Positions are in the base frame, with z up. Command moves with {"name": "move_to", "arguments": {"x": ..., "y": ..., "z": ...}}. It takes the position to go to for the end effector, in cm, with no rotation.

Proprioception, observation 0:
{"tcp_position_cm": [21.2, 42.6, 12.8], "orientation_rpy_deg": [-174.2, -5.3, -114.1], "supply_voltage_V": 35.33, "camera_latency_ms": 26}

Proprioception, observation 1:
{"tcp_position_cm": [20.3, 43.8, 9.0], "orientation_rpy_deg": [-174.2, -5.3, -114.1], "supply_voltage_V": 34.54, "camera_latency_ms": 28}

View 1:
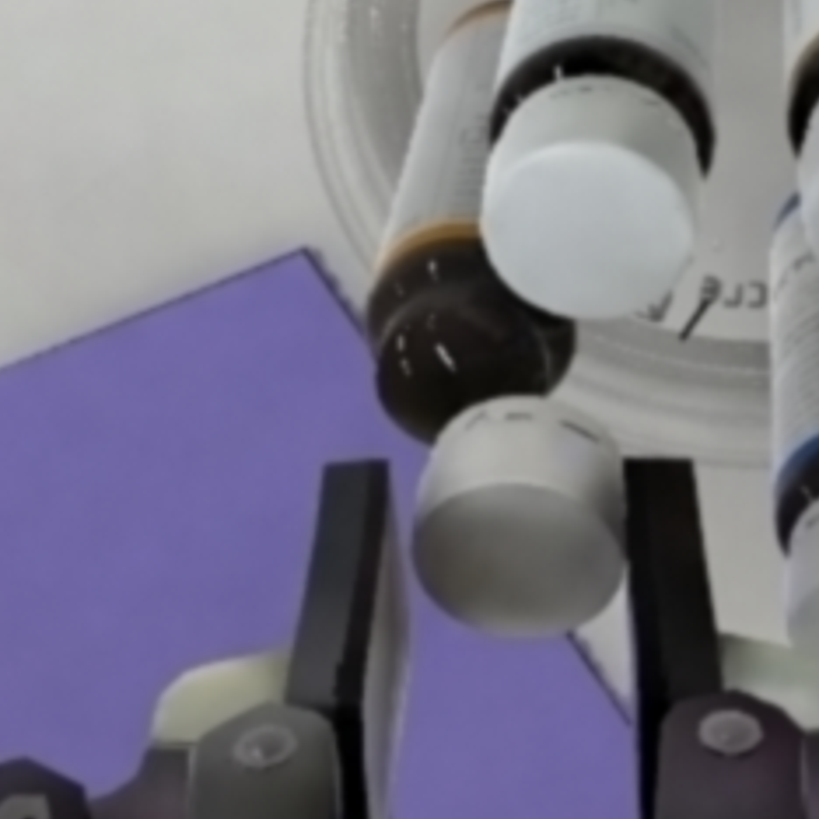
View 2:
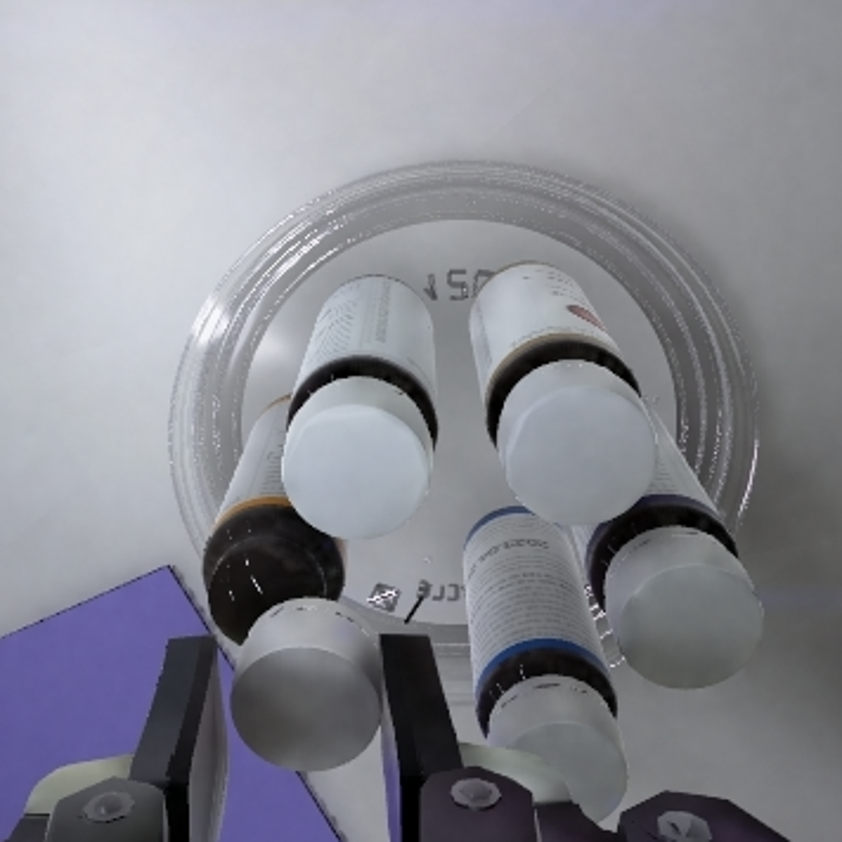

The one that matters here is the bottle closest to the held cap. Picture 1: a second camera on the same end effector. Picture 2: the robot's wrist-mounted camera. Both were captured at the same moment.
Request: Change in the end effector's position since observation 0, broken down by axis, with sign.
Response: [-0.9, 1.2, -3.8]

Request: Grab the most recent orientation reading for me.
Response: [-174.2, -5.3, -114.1]

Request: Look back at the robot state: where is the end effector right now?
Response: [20.3, 43.8, 9.0]
